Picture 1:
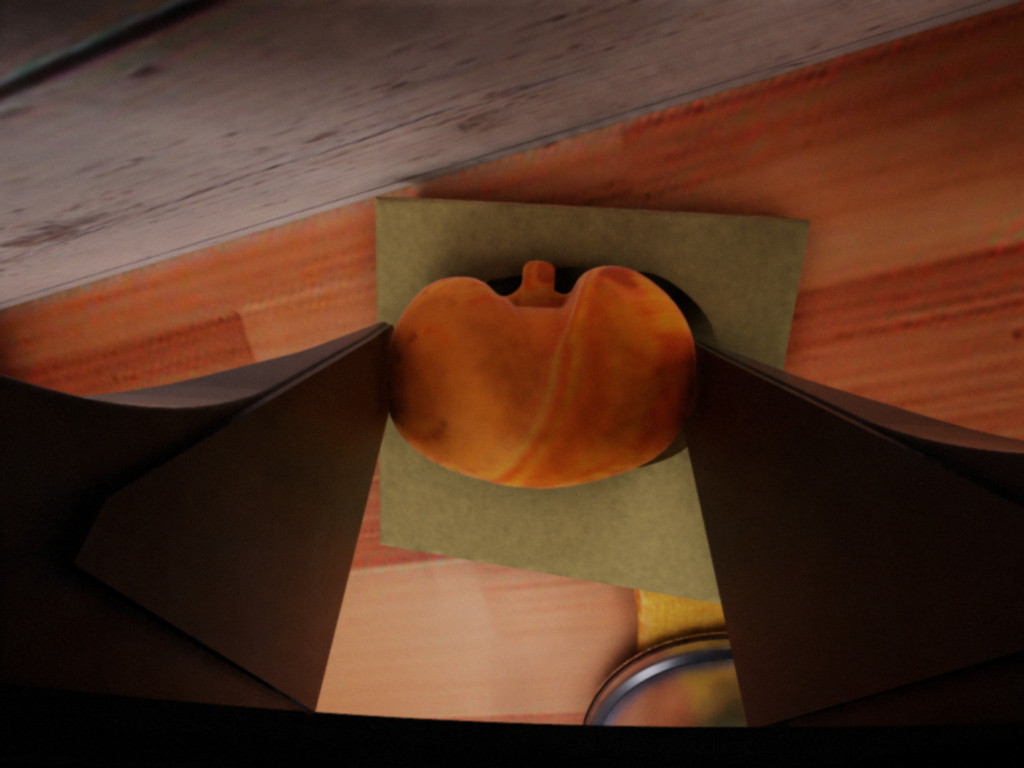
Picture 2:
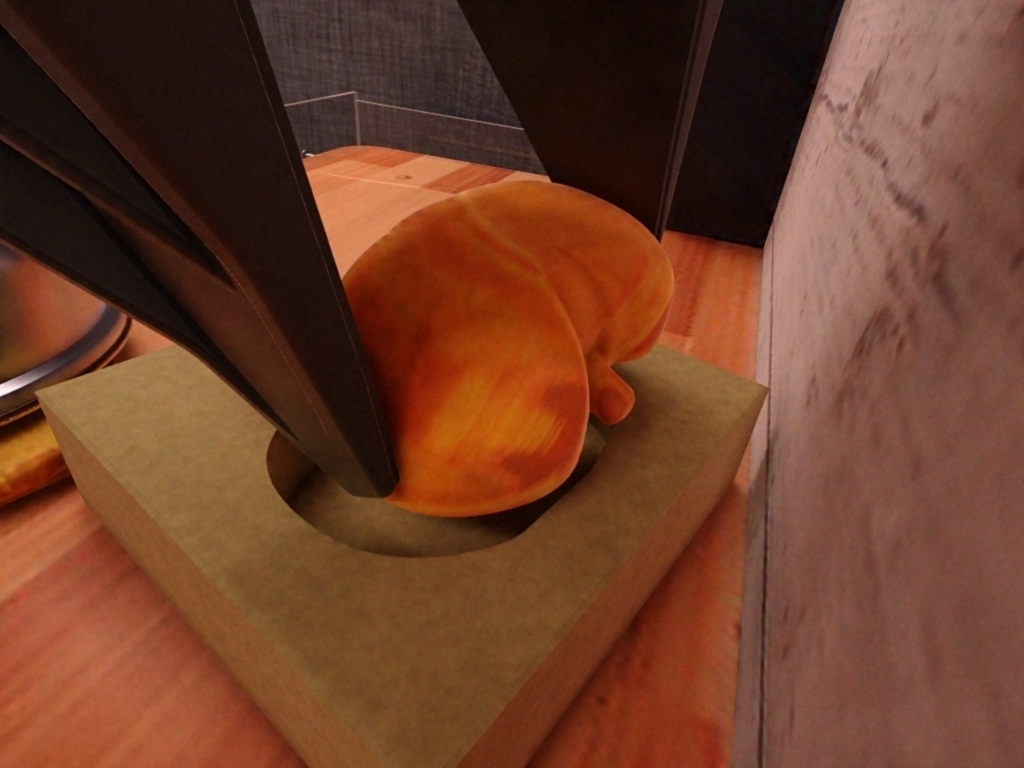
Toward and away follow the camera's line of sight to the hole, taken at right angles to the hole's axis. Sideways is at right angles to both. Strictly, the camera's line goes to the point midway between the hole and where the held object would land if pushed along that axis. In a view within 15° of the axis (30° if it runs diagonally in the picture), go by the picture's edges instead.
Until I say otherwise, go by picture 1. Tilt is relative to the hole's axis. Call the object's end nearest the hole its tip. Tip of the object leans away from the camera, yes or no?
Yes

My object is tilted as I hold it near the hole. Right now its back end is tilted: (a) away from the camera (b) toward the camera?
b

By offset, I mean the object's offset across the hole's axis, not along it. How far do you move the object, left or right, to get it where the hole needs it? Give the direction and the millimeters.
6.7 mm right

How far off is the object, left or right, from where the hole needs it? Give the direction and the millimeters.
6.7 mm left

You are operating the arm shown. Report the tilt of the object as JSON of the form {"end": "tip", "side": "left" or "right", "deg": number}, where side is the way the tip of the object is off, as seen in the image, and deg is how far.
{"end": "tip", "side": "left", "deg": 10}

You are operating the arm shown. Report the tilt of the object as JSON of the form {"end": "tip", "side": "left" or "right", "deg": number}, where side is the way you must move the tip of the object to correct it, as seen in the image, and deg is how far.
{"end": "tip", "side": "right", "deg": 10}
